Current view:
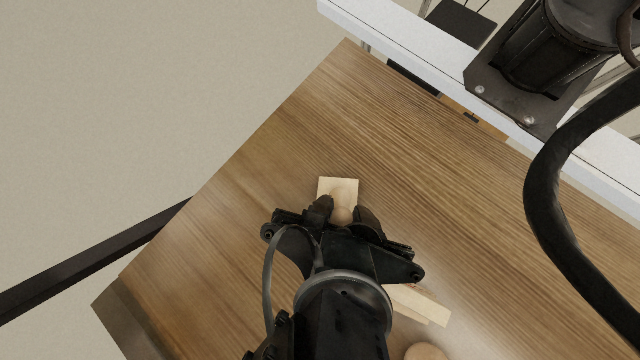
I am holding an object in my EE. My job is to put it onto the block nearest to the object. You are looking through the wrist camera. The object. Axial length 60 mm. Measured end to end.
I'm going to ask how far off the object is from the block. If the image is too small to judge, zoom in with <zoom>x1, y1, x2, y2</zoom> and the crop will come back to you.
<zoom>300, 120, 420, 240</zoom>
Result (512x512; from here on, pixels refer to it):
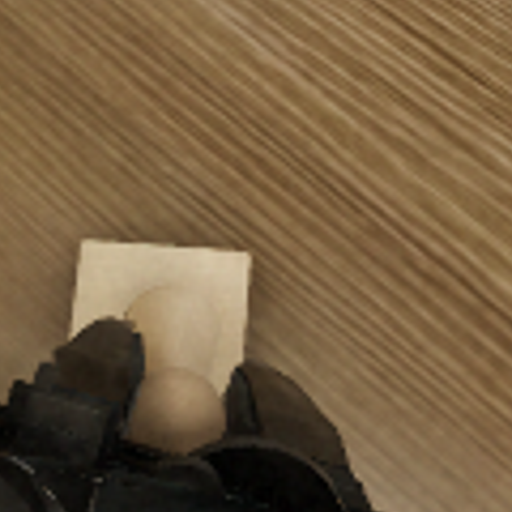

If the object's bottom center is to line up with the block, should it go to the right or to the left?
left

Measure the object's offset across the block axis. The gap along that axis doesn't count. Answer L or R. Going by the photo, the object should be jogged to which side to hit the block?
L

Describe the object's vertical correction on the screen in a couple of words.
Move it up

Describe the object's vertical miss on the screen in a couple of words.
Too far down

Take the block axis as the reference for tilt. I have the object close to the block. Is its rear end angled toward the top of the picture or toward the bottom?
Bottom

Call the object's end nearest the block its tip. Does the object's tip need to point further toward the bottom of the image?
Yes
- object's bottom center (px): (172, 330)
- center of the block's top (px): (156, 326)
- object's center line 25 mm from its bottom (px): (172, 369)
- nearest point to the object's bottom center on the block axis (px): (156, 322)
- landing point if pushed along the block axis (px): (172, 334)
